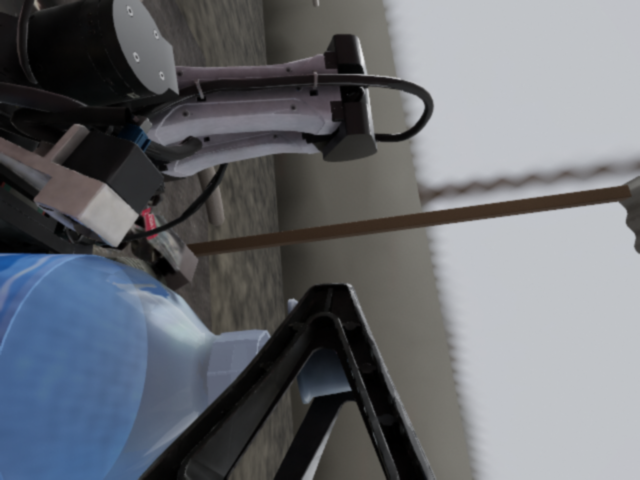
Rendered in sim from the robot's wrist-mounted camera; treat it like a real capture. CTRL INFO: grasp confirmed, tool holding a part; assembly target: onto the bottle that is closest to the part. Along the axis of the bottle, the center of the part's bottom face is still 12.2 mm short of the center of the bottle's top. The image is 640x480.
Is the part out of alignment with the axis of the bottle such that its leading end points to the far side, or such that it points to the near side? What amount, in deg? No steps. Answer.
Near side, 6°
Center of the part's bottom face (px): [296, 350]
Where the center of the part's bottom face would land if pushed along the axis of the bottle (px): [261, 353]
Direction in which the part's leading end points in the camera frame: [-0.99, 0.16, -0.03]
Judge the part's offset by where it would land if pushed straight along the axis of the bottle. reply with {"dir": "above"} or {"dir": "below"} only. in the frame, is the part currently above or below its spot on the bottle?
{"dir": "above"}
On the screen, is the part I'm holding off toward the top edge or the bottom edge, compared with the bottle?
top
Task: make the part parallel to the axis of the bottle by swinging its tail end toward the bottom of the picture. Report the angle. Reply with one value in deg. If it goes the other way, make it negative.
4
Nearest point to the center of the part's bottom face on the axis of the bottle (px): [301, 366]
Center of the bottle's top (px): [268, 369]
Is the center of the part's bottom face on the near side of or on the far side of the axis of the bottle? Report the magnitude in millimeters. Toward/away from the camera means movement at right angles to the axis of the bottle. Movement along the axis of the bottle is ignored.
Near side, 8 mm
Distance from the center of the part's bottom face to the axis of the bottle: 10 mm
